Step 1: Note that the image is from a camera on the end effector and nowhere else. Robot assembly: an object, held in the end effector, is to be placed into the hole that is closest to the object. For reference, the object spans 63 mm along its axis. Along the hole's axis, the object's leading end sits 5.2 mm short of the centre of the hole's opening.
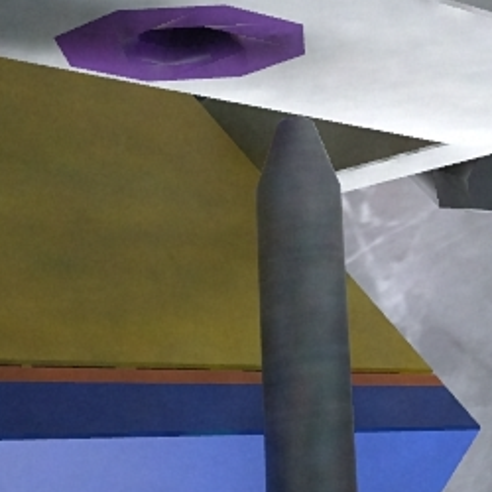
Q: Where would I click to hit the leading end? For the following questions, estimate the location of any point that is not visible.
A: (295, 119)
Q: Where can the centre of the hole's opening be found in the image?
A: (183, 45)
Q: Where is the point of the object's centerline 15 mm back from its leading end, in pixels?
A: (304, 335)
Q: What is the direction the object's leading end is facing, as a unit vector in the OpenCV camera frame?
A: [-0.06, -0.94, 0.33]
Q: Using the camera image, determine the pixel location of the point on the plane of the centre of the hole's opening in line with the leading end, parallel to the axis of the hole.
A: (291, 49)
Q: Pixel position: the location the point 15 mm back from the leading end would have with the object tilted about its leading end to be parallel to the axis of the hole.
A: (305, 334)
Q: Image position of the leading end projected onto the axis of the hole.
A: (185, 117)
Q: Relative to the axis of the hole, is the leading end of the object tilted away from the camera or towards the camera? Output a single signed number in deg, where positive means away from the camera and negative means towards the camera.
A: -1
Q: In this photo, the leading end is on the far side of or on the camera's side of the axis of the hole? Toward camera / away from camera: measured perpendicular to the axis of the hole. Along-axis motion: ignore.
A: Far side
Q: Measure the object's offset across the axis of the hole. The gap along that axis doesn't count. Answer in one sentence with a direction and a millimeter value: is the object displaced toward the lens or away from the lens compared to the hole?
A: It is displaced 1.8 mm away from the lens.
